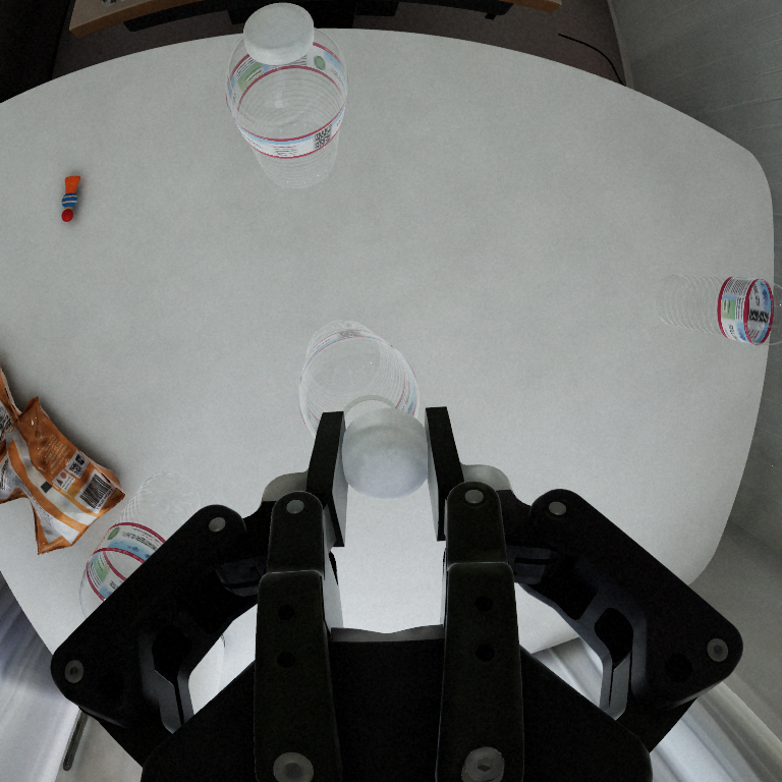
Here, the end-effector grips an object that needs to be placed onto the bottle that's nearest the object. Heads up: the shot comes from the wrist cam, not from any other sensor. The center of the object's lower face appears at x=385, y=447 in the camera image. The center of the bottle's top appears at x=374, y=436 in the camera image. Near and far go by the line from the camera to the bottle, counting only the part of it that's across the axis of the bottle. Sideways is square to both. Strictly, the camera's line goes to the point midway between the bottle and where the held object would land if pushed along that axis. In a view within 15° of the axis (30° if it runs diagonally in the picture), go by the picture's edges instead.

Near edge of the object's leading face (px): x=369, y=409
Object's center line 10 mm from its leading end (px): x=385, y=463
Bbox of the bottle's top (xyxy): [346, 409, 401, 461]
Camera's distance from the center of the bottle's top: 15.9 cm
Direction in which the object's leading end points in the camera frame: [-0.01, -0.36, 0.93]
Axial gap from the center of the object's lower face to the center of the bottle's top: 28.5 mm
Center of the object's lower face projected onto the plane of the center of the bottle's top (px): x=372, y=418
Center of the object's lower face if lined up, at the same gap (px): x=387, y=467
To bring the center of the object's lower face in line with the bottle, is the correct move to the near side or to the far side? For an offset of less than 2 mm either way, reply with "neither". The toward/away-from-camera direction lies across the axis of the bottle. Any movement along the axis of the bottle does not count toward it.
Far side
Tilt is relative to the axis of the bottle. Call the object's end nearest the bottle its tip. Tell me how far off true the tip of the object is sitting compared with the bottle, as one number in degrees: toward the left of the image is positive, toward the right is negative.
-12°
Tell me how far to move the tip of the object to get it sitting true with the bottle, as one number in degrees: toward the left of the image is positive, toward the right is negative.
12°
